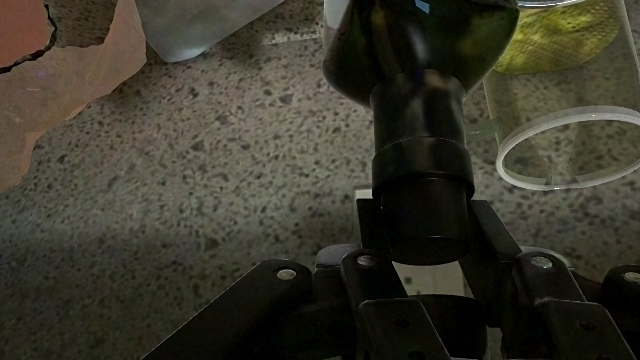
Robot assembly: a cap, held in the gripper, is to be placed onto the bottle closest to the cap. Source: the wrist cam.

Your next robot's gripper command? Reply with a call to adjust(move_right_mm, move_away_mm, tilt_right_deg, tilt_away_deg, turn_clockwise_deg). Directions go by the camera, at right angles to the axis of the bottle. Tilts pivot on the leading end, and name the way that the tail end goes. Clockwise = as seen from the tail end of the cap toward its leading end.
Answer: adjust(0.3, -5.4, 0, -2, 0)
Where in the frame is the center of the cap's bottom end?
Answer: [428, 305]
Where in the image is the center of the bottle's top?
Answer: [426, 252]
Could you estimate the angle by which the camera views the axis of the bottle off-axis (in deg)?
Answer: 71°
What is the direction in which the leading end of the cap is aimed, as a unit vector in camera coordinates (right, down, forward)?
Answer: [0.02, -0.90, 0.43]
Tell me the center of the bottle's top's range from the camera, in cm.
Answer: 15.9 cm
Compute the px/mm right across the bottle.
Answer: 3.6
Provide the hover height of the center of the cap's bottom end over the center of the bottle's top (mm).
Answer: 13.7 mm
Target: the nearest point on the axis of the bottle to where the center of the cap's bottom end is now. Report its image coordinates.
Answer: [429, 300]
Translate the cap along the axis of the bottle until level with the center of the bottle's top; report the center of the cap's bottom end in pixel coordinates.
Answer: [425, 259]
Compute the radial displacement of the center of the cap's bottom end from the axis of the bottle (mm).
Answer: 5.4 mm
